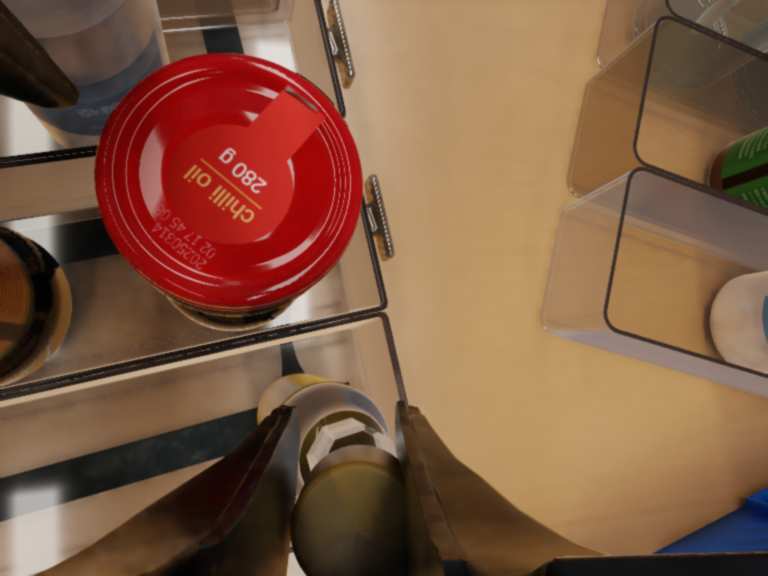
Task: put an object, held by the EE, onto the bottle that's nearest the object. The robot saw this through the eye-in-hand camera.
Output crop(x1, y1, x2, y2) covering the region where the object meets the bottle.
crop(250, 346, 480, 576)
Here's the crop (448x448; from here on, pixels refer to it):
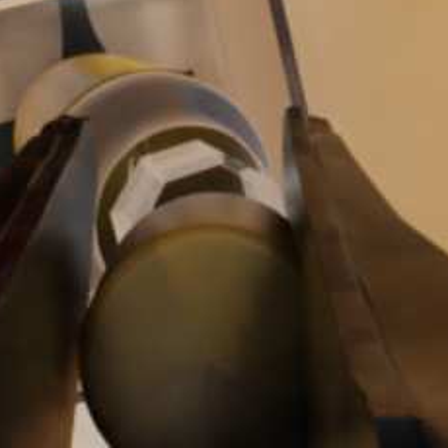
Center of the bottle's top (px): (211, 240)
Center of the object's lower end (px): (213, 307)
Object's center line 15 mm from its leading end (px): (210, 348)
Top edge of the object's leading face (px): (213, 191)
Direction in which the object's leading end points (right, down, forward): [-0.02, 0.07, 1.00]
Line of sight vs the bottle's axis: 16°
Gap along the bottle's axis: 3.8 mm
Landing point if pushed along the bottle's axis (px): (207, 299)
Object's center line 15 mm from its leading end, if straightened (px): (242, 341)

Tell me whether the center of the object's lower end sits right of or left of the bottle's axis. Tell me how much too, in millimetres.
Left, 0.6 mm

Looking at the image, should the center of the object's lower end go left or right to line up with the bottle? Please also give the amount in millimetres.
Right, 0.6 mm

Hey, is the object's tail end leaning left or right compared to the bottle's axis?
Left

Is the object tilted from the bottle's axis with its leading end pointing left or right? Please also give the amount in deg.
Right, 13°

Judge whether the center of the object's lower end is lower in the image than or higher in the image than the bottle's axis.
Lower

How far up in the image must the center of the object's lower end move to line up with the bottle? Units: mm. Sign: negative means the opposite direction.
7.0

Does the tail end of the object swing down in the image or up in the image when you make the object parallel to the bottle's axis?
Up

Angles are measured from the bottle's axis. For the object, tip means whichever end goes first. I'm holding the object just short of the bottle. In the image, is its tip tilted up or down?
Up
